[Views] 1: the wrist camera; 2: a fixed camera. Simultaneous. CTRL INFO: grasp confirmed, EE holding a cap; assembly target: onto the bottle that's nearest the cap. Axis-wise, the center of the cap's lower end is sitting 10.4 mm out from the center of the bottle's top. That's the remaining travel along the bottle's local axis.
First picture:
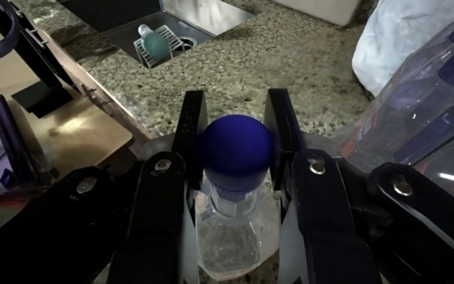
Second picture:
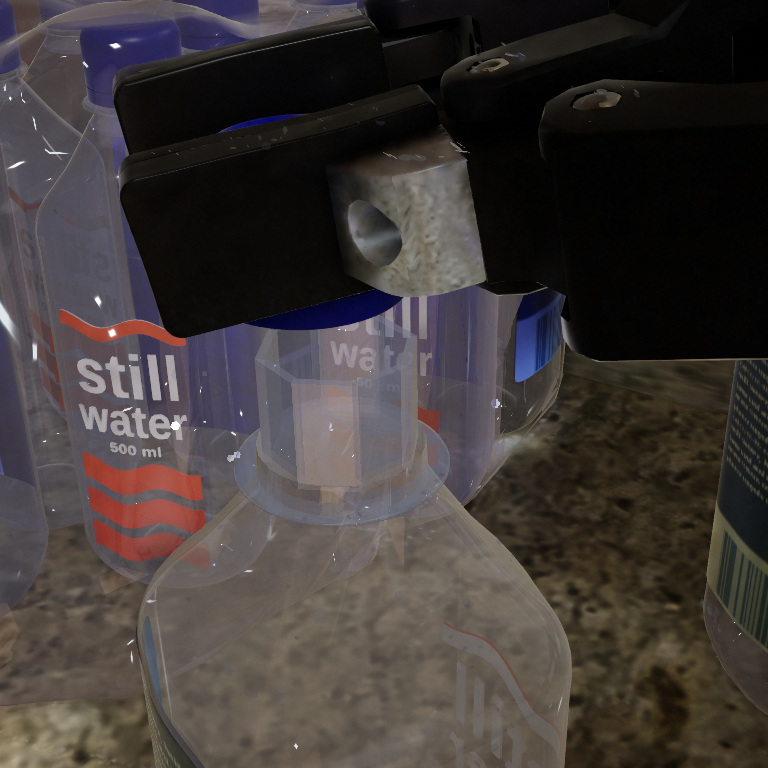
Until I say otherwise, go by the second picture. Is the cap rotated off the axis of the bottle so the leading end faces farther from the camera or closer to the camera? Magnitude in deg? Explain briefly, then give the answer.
If it were straight, the cap would be seen about 65° from end-on
It's seen about 65° from end-on
Its rear end leans 65 - 65 = 0°
So: 0°
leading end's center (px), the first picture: x=235, y=164
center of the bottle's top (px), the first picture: x=234, y=182
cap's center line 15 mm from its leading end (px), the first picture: x=236, y=146
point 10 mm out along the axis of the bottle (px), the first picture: x=234, y=172
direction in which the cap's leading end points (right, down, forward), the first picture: [0.01, 0.58, 0.81]
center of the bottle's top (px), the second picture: x=337, y=347
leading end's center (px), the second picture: x=307, y=282
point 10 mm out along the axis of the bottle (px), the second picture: x=334, y=283
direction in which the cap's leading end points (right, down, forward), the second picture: [0.02, 0.87, 0.50]
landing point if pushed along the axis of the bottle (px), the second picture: x=310, y=348
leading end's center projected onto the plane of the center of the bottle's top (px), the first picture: x=234, y=175
